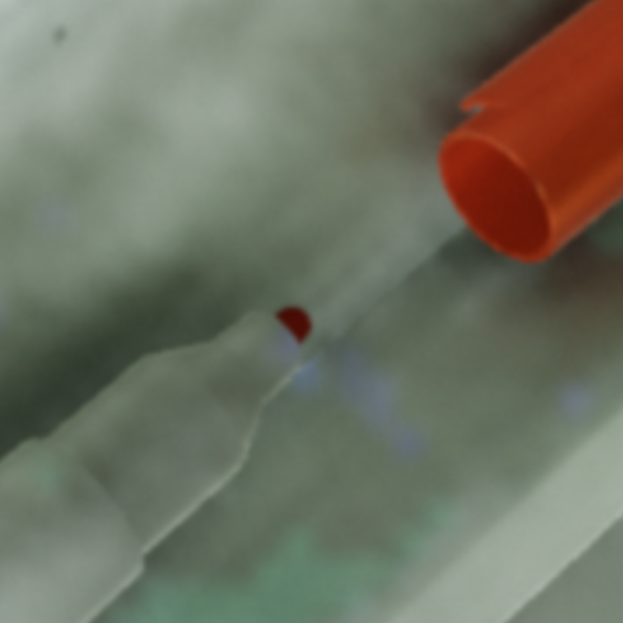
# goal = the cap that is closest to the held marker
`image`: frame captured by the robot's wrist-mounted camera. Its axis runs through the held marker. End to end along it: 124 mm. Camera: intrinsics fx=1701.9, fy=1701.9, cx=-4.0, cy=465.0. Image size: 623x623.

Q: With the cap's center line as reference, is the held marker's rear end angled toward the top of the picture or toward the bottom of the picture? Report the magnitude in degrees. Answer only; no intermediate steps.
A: 3° down

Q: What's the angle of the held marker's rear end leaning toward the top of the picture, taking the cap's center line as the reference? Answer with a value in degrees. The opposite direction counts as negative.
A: -3

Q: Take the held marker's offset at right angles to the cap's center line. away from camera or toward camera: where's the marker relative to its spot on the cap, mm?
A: toward camera, 2.1 mm

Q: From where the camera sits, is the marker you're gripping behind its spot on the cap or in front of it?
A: In front

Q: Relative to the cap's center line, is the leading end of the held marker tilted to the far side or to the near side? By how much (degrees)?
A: 6° to the far side

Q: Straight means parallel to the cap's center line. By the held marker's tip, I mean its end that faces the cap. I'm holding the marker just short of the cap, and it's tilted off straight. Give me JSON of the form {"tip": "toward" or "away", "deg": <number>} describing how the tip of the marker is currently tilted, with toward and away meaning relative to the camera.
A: {"tip": "away", "deg": 6}
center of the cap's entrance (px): [496, 197]
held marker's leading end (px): [303, 315]
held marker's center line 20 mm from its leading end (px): [159, 440]
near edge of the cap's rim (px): [526, 174]
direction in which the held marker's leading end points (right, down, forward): [0.73, -0.61, 0.31]
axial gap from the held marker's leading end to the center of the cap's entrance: 25.0 mm
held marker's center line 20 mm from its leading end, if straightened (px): [146, 437]
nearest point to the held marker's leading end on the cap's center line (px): [313, 340]
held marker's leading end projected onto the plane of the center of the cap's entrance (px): [489, 171]
